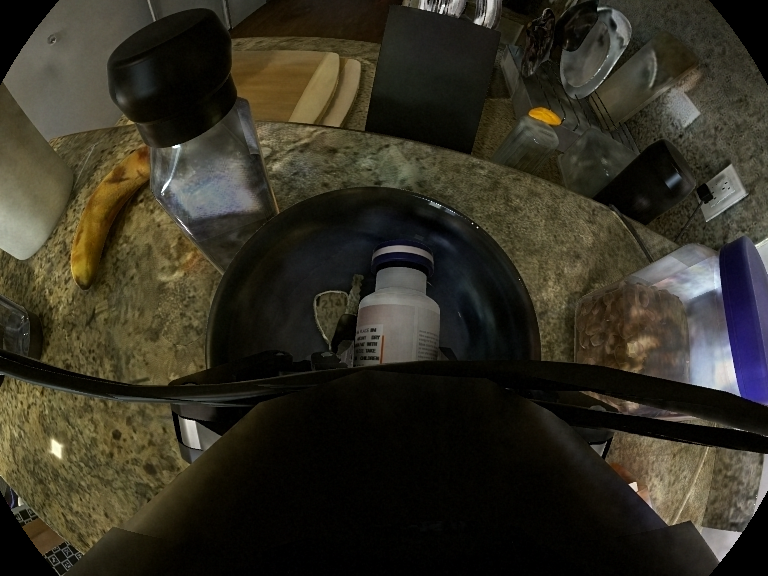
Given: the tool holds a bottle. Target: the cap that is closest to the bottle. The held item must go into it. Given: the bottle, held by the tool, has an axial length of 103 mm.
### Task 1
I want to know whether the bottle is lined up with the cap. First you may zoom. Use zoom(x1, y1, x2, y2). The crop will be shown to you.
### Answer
zoom(330, 230, 490, 390)
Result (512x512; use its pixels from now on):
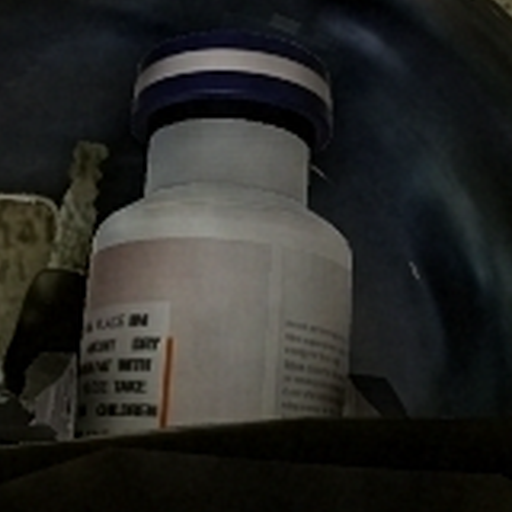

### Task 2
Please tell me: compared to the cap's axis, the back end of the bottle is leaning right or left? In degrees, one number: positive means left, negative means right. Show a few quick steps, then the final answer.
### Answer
Leading end at (228, 149)
50 mm back along its center line: (211, 402)
If it were straight, that would be at (212, 402)
The difference has a component of 1.5 px left
At about 5.43 px/mm, that's 1.5 / 5.43 = 0.3 mm
Its back end leans asin(0.3 / 50) = 0° that way
Answer: 0

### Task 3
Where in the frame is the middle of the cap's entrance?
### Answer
(230, 134)

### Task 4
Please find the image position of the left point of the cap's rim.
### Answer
(142, 129)

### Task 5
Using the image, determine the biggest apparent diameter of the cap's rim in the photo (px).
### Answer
176 px

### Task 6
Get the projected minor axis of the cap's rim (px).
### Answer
67 px

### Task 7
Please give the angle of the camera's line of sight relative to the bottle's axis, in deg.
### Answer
69°

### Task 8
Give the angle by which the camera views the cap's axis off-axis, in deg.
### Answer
68°

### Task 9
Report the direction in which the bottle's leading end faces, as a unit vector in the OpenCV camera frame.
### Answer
[0.08, -0.94, 0.32]

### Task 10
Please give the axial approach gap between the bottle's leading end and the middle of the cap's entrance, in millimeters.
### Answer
2.6 mm

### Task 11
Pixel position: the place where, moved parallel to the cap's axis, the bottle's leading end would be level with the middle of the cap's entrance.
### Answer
(229, 137)
